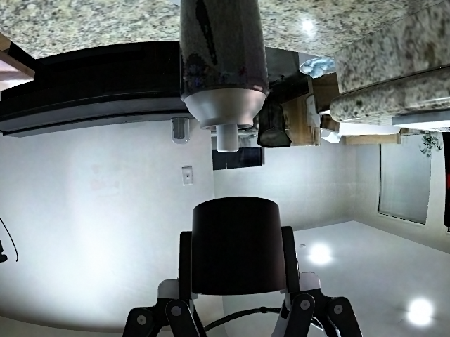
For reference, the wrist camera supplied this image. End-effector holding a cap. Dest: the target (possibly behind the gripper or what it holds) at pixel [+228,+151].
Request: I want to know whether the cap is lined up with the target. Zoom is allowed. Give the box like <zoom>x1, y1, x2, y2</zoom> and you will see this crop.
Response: <zoom>130, 120, 330, 320</zoom>
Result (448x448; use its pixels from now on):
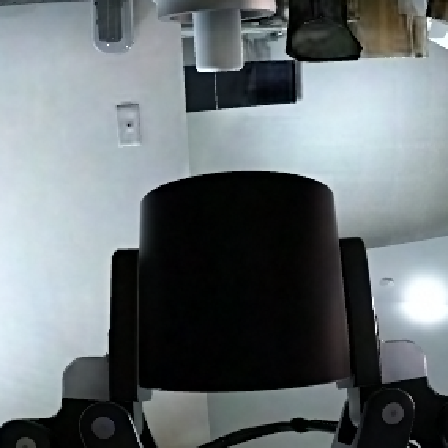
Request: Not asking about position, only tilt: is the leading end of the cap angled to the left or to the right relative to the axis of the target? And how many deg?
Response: 1° right
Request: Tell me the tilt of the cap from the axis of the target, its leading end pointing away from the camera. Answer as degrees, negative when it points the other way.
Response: +34
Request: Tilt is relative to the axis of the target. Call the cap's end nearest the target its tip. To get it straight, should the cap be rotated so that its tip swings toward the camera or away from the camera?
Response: Toward the camera
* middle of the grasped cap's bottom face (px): (237, 206)
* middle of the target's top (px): (219, 71)
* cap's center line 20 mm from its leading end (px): (240, 280)
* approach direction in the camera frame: [-0.06, -1.00, -0.08]
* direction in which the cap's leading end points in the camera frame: [-0.02, -0.87, 0.49]
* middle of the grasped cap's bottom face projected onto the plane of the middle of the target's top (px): (230, 70)
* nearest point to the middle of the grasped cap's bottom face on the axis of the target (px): (227, 209)
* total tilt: 34°
